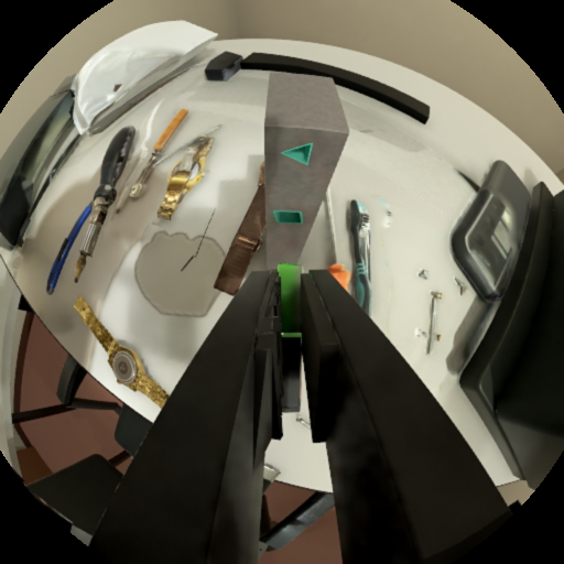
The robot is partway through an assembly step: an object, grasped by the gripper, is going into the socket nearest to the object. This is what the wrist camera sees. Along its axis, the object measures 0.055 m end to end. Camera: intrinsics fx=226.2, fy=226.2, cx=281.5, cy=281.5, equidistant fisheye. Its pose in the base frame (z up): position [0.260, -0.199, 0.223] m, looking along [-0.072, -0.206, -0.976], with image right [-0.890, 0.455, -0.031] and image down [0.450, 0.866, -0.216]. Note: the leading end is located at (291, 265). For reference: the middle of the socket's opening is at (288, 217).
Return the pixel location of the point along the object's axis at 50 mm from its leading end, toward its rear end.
(290, 398)

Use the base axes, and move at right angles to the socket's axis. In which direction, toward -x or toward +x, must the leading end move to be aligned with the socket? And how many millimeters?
+x, 0.7 mm

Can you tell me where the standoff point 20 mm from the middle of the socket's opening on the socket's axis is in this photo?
(289, 260)

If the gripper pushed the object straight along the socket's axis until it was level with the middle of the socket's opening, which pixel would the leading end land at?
(290, 209)

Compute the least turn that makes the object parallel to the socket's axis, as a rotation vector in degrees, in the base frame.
[0, 0, 0]

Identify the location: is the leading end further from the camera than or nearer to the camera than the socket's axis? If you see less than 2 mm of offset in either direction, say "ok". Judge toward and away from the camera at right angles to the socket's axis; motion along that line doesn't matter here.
nearer

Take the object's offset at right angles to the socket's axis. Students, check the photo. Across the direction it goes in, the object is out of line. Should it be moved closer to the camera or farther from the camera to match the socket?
Farther

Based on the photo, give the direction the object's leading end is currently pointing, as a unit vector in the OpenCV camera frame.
[0.01, -0.98, 0.22]

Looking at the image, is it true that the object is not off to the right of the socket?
No

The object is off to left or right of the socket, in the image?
Right

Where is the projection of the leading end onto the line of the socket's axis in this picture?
(289, 269)

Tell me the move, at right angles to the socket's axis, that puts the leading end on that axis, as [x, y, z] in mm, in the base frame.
[0.7, -0.4, -6.9]

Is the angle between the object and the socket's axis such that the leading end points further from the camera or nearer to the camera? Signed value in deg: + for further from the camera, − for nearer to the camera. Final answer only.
0

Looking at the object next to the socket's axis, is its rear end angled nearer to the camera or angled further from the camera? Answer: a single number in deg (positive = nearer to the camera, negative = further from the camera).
0

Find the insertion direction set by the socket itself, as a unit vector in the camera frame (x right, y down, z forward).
[0.01, -0.98, 0.22]
